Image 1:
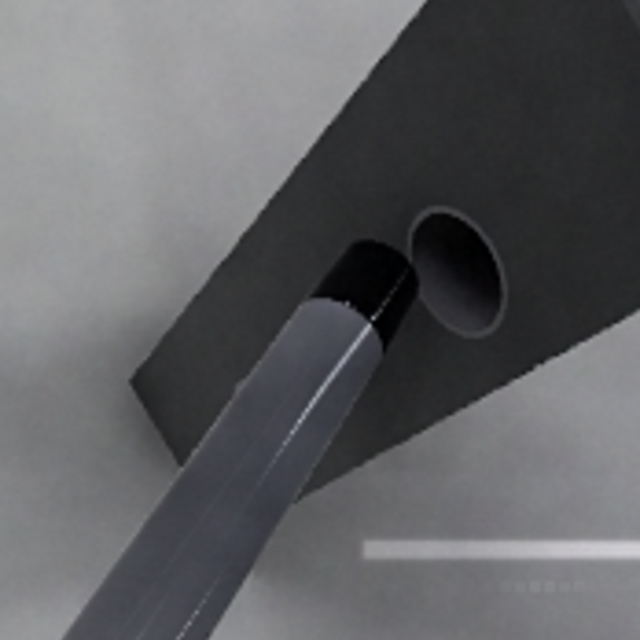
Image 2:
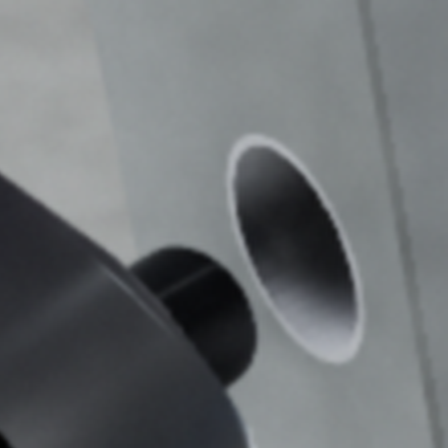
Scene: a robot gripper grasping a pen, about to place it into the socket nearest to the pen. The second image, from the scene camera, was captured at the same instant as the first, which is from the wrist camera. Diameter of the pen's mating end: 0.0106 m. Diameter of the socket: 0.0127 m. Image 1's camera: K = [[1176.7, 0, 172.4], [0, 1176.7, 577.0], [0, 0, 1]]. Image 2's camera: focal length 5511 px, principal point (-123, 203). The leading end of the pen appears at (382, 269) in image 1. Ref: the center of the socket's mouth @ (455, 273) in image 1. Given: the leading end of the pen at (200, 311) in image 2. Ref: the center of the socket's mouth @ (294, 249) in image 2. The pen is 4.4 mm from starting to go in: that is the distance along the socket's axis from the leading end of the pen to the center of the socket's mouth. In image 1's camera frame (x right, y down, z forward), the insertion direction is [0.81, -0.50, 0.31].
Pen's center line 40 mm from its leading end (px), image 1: (179, 572)
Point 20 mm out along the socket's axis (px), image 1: (301, 361)
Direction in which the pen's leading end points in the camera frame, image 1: [0.52, -0.78, 0.35]
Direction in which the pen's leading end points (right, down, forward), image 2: [0.62, -0.40, 0.67]
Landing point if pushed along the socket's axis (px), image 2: (264, 282)
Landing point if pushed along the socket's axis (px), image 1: (414, 252)

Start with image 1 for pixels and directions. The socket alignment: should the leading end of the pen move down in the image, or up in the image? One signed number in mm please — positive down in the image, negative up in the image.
+4

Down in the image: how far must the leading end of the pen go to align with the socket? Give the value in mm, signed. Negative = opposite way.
+4

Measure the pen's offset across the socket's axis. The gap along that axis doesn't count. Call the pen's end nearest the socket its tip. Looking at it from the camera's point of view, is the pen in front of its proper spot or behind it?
behind

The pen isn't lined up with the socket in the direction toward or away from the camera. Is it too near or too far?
Too far

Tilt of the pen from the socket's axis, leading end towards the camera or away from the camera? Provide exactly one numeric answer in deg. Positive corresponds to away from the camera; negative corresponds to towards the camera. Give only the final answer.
+7

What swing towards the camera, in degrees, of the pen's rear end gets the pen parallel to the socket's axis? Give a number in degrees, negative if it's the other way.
-7

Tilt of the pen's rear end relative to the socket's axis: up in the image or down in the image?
Down

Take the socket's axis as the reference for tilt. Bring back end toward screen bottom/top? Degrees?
Toward screen top, 22°

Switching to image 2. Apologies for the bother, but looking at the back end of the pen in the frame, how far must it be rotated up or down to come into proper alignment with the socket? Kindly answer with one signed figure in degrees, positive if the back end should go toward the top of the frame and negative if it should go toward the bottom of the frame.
+8°

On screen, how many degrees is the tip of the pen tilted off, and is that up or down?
8°, up
